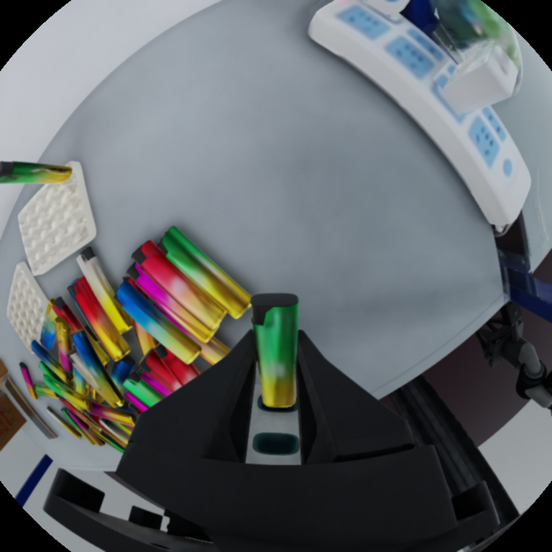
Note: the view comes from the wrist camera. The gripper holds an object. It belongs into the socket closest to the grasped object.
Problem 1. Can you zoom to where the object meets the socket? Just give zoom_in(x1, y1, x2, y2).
zoom_in(220, 320, 350, 450)
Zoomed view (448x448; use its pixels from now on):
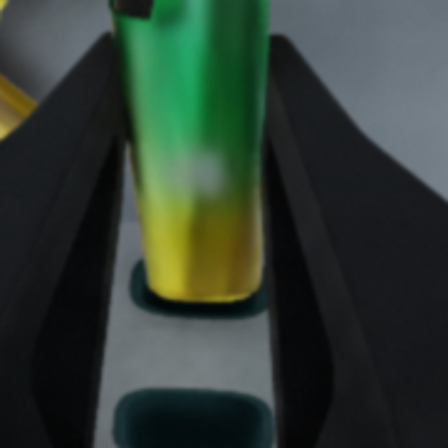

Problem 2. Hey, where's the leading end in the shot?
(204, 281)

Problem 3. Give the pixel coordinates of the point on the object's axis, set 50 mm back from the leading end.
(195, 102)

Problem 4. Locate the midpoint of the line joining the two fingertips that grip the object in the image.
(194, 65)

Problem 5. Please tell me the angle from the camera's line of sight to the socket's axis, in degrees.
32°

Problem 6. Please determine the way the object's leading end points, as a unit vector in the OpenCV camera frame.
[0.04, 0.88, 0.47]

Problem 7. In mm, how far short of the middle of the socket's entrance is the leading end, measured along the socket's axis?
8 mm

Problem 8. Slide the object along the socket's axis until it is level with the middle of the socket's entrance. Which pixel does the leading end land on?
(201, 303)

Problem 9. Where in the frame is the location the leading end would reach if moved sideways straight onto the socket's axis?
(203, 264)

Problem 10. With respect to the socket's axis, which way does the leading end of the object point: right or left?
right

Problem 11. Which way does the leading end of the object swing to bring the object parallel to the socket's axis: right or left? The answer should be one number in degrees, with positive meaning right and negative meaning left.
-5

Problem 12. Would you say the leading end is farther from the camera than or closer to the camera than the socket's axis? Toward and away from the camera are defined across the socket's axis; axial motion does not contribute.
closer

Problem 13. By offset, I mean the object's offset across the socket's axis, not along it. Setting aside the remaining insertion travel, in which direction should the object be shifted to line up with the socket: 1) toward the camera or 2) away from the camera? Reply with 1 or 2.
2

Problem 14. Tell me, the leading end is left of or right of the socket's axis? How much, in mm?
right, 1 mm
